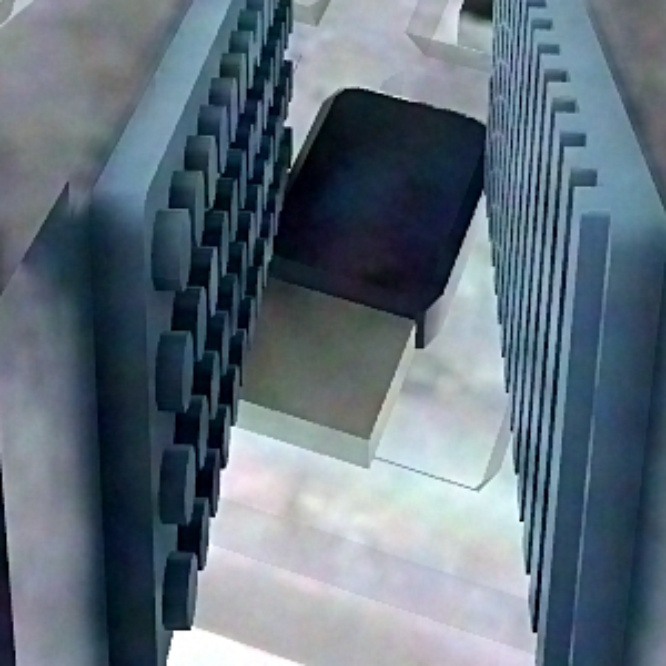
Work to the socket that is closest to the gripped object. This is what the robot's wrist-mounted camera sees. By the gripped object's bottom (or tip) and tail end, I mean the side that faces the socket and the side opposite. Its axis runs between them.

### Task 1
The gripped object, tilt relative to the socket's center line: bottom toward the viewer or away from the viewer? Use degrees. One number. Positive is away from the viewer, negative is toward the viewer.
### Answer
-2.5
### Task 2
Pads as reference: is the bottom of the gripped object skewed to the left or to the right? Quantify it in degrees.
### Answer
right, 0.6°
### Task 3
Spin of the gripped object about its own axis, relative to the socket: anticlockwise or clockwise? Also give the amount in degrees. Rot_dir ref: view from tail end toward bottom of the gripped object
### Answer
clockwise, 0.1°
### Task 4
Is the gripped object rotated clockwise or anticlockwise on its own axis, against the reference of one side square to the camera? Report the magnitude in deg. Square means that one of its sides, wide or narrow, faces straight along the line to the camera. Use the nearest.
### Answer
clockwise, 20.6°
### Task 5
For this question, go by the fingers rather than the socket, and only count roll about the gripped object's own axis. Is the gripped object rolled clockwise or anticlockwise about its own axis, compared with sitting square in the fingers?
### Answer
clockwise
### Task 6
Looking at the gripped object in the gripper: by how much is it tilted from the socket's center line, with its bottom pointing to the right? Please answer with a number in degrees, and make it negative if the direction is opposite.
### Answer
-0.2
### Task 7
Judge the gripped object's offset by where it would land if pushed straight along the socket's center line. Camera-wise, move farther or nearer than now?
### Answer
Farther
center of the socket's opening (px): (436, 260)
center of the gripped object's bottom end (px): (358, 291)
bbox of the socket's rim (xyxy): [238, 65, 612, 493]
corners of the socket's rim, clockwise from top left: (390, 65), (612, 125), (492, 493), (238, 411)
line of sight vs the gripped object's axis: 32.7°
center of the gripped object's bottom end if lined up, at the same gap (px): (437, 251)
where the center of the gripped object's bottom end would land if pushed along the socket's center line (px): (358, 299)
